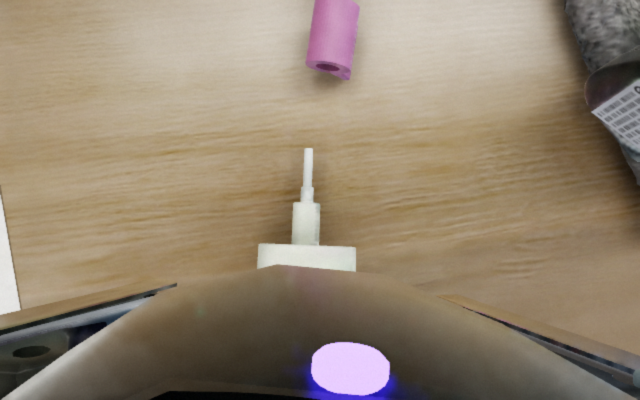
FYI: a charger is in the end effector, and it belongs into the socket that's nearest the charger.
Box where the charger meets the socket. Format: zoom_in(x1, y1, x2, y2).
zoom_in(180, 20, 410, 250)
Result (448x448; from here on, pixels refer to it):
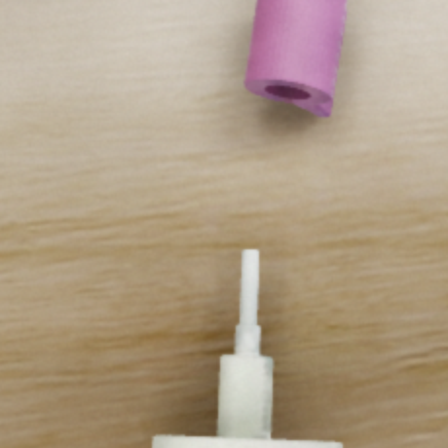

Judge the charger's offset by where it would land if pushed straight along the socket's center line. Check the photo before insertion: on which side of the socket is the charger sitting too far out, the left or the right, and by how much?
The left, 3 mm

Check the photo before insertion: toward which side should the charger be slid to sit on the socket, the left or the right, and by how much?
The right, 3 mm

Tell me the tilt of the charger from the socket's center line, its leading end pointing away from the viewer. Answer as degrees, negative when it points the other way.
15

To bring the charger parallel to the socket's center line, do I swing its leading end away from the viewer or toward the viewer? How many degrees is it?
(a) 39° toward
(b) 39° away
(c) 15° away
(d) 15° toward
d

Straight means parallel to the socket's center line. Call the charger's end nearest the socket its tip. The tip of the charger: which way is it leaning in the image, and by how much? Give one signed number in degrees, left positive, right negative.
6°

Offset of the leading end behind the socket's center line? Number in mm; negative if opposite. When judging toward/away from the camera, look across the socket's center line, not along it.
-2
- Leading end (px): (250, 251)
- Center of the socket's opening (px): (287, 92)
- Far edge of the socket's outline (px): (286, 98)
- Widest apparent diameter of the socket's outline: 47 px
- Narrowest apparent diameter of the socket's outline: 12 px
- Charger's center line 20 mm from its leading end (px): (247, 341)
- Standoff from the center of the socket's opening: 36 mm
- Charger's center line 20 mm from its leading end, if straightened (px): (236, 342)
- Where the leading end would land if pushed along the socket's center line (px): (275, 87)
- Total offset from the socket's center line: 4 mm
